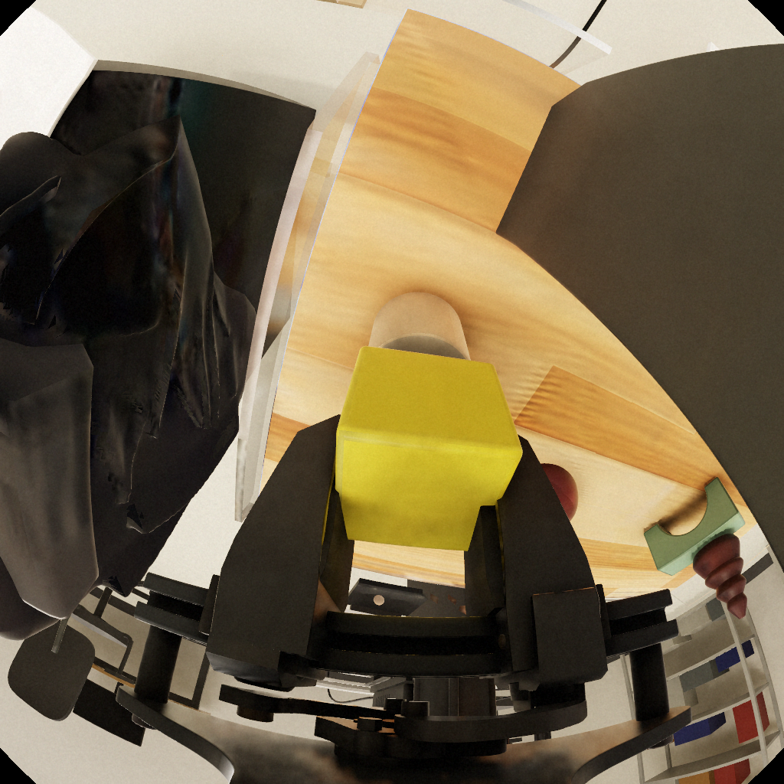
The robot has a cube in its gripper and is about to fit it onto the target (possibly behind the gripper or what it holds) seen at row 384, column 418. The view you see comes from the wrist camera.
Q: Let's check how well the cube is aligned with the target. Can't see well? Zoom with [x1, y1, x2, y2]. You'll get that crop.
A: [300, 300, 580, 580]
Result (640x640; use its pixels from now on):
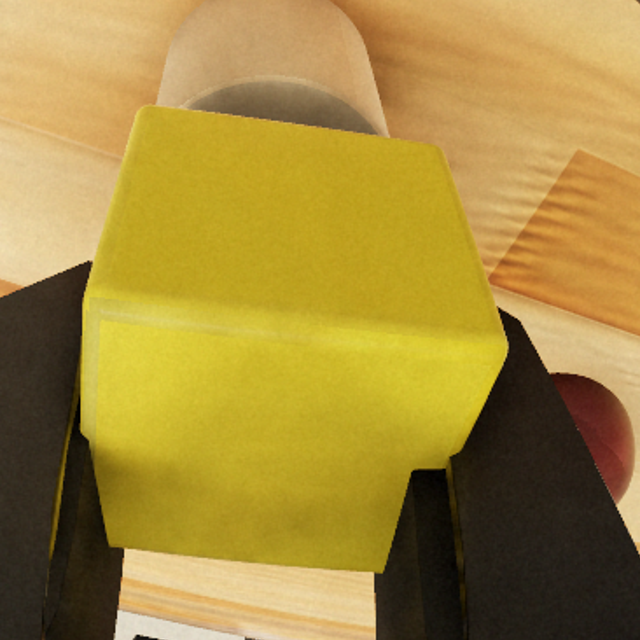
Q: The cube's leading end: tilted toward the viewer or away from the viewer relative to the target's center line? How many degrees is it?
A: Away, 1°
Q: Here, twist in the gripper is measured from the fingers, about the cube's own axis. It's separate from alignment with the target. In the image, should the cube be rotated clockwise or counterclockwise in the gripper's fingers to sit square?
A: counterclockwise
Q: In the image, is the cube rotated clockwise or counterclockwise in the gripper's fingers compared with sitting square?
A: clockwise
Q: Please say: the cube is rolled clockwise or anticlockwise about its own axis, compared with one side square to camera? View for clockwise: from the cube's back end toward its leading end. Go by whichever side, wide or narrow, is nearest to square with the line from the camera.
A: Clockwise
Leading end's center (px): [269, 246]
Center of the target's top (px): [269, 193]
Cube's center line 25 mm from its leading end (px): [268, 434]
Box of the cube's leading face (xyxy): [120, 96, 445, 364]
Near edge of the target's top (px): [267, 75]
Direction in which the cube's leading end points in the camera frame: [0.06, -0.56, 0.83]
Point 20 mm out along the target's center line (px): [270, 315]
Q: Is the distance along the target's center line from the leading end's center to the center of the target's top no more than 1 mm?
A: No
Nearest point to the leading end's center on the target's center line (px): [270, 245]
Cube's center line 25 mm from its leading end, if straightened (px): [270, 438]
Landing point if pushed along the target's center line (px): [269, 193]
